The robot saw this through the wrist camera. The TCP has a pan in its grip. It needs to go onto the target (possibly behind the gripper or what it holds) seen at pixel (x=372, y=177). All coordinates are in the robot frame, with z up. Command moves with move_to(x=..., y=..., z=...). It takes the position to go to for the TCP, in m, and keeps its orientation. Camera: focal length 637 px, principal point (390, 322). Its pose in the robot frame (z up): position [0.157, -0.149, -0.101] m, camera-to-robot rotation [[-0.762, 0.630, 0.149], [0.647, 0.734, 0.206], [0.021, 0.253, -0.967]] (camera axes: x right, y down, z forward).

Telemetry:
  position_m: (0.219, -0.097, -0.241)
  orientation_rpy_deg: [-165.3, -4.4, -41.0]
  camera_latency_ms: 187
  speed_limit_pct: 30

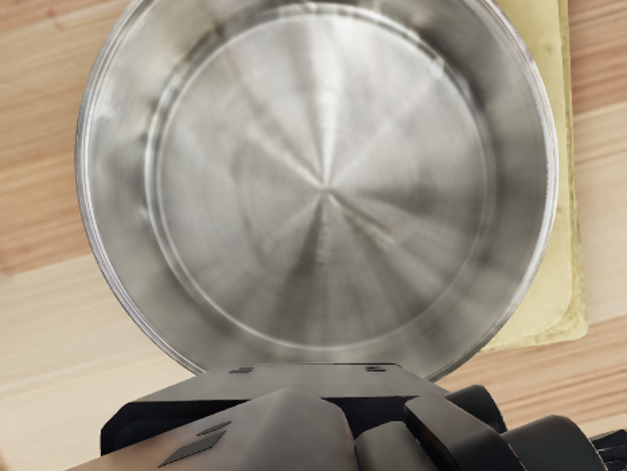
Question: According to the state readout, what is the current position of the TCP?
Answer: (0.219, -0.097, -0.241)
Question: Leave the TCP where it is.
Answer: move_to(x=0.219, y=-0.097, z=-0.241)
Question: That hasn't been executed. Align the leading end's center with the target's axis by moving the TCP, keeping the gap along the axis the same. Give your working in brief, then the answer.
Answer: Now at (0.219, -0.097, -0.241)
Move by (-0.010, 0.006, 0.000)
x: 0.219 - 0.010 = 0.209
y: -0.097 + 0.006 = -0.091
z: -0.241 + 0.000 = -0.241
=> move_to(x=0.209, y=-0.091, z=-0.241)
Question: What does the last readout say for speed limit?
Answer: 30%
